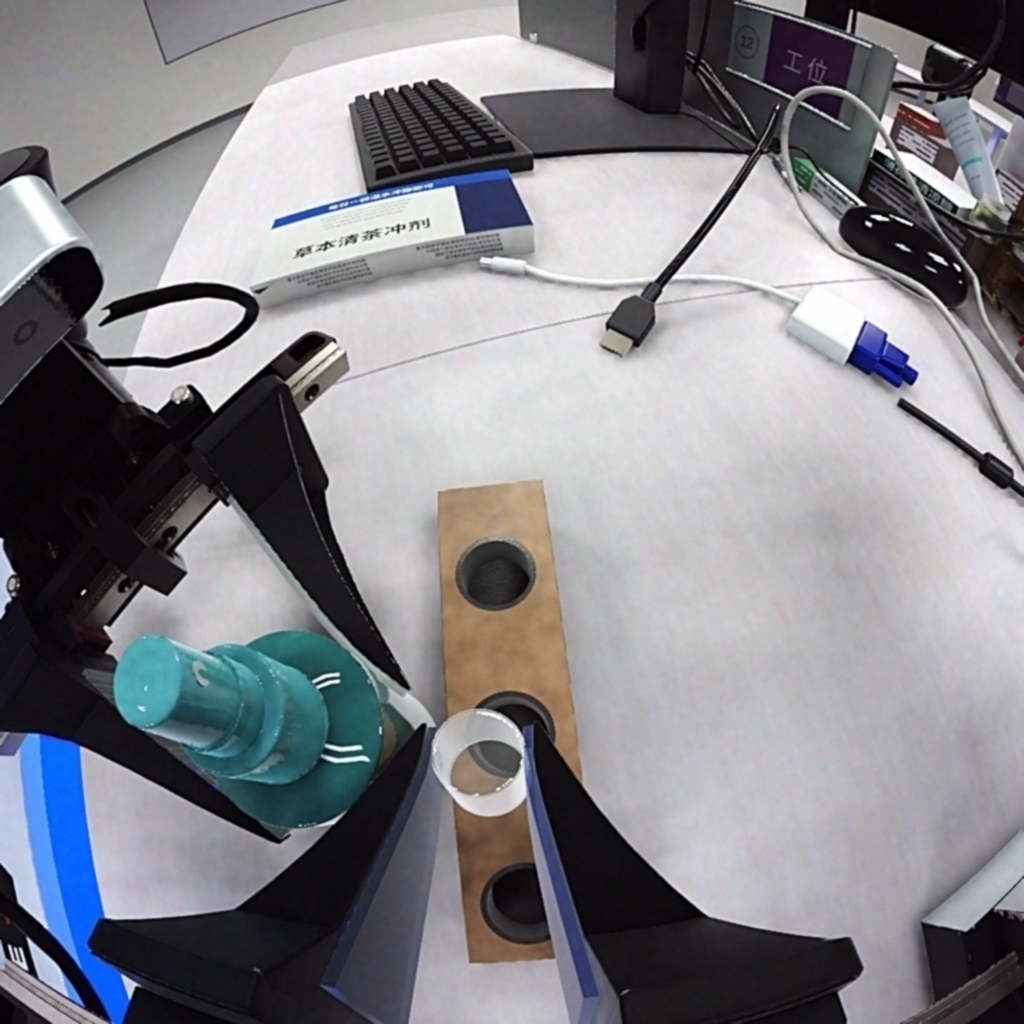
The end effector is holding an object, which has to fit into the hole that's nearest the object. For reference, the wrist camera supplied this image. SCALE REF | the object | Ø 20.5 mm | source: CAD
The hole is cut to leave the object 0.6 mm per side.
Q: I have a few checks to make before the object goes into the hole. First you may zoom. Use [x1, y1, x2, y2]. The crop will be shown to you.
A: [350, 660, 590, 900]
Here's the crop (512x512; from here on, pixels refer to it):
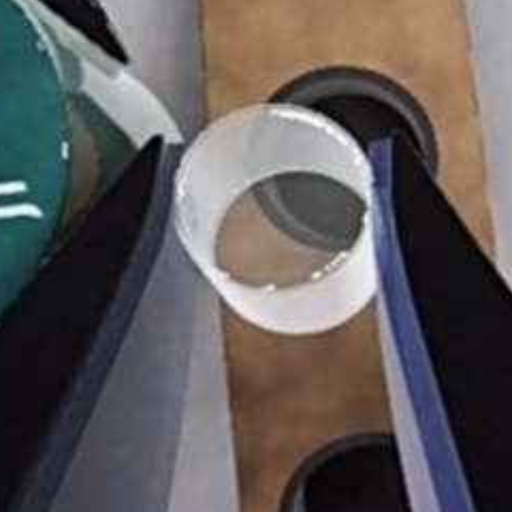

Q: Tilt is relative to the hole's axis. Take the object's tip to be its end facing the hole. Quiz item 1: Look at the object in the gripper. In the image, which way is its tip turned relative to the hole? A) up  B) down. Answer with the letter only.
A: B
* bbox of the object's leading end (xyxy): [209, 165, 387, 333]
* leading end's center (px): (297, 248)
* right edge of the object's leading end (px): (387, 248)

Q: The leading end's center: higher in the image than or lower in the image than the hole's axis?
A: lower

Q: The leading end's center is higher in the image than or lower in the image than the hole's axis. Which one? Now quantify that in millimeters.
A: 11.9 mm lower
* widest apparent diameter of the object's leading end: 178 px
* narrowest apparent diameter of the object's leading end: 166 px
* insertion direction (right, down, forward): [0.06, 0.49, 0.87]
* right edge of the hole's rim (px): (425, 157)
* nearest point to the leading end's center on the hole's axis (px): (333, 149)
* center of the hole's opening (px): (341, 158)
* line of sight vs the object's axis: 13 degrees

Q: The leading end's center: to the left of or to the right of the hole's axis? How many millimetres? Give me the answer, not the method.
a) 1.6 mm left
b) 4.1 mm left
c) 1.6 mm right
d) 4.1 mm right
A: b

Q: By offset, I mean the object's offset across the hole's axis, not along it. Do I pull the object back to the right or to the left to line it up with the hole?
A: right

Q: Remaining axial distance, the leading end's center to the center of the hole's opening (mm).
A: Can't tell exactly when looking along the axis: roughly 4 to 19 mm. A side view would settle it.
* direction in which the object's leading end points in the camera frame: [0.06, 0.66, 0.75]
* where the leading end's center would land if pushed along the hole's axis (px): (309, 247)
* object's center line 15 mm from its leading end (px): (283, 219)
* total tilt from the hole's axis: 12 degrees
